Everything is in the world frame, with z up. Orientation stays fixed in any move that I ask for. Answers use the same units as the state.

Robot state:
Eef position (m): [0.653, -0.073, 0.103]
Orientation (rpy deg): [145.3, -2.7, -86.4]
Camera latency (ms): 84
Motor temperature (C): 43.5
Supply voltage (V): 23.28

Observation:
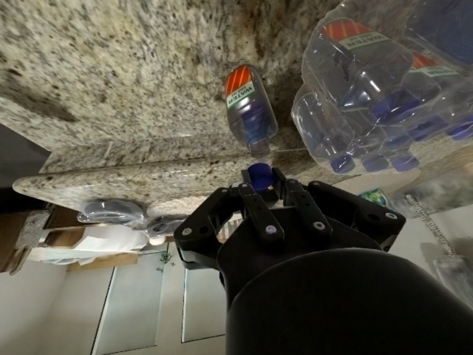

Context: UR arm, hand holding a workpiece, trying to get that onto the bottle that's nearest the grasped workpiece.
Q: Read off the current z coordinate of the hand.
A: 0.103 m
